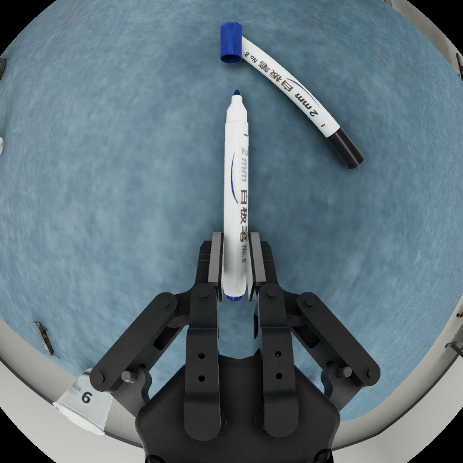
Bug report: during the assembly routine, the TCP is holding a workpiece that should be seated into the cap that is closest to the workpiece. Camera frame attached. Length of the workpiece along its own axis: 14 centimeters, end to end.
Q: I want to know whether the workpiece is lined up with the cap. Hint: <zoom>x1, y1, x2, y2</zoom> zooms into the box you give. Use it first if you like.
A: <zoom>180, 30, 280, 130</zoom>
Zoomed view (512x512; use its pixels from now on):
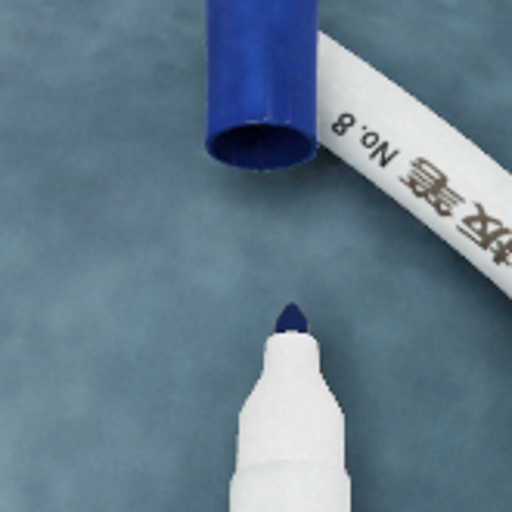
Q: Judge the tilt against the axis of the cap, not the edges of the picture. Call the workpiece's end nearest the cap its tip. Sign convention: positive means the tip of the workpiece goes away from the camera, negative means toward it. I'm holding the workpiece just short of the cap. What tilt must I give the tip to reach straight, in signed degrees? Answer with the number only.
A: -10
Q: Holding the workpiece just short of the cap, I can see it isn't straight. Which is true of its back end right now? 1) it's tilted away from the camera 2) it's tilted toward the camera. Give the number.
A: 2
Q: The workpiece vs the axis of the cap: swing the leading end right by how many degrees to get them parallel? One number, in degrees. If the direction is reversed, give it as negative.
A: 0
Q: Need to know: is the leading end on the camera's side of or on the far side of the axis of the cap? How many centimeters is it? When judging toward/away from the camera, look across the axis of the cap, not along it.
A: 0.19 cm to the far side
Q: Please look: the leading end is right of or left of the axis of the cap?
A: Right
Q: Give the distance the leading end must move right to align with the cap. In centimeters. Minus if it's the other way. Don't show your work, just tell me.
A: -0.40
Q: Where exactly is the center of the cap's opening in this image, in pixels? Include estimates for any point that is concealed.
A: (261, 147)
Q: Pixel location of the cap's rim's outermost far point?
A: (262, 168)
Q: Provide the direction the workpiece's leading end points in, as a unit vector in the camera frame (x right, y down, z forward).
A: [0.01, -0.99, -0.16]
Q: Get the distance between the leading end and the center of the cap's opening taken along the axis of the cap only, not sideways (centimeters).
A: 2.44
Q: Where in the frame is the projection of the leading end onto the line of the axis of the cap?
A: (260, 300)
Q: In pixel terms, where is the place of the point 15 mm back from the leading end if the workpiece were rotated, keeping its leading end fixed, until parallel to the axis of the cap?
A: (291, 410)
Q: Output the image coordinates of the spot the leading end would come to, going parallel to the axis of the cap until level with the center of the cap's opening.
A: (292, 153)
